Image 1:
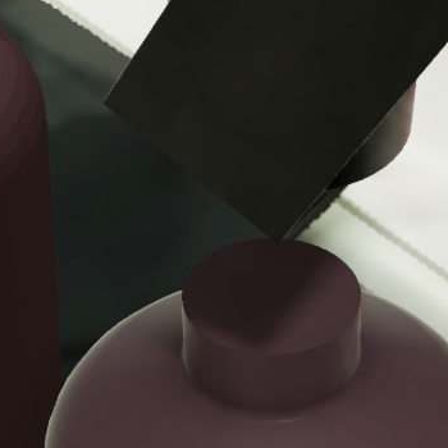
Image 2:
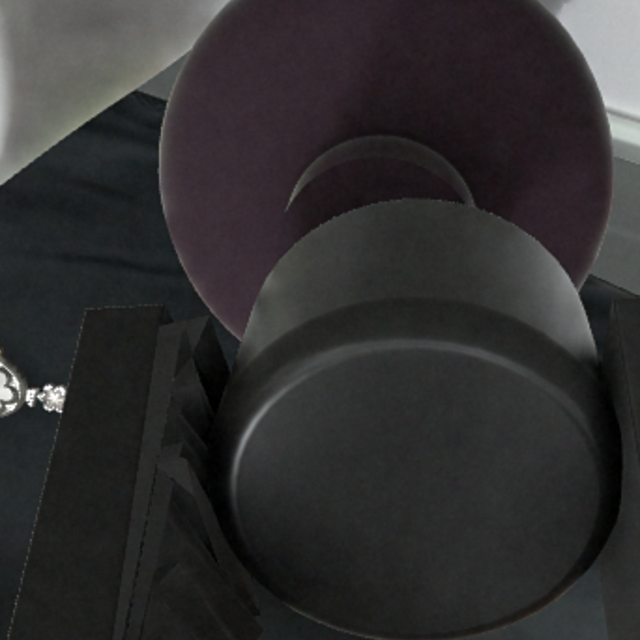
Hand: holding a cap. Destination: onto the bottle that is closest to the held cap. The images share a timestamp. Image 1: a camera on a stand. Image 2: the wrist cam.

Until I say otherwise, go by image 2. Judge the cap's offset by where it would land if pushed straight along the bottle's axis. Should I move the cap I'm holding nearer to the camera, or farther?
I should move it farther.
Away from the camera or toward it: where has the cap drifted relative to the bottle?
Toward it
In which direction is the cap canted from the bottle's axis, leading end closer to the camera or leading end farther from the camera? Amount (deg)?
closer, 3°
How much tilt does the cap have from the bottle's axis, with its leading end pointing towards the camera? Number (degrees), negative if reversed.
3
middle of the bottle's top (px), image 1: (271, 293)
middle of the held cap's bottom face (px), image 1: (289, 115)
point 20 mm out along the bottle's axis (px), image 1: (272, 185)
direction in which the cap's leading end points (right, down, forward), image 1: [-0.08, 0.75, 0.65]
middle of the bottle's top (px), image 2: (378, 260)
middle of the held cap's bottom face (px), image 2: (418, 360)
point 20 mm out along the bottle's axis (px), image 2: (371, 326)
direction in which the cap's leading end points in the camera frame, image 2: [0.02, -0.53, 0.85]
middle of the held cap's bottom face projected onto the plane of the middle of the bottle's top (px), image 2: (419, 257)
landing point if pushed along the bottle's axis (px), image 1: (287, 273)
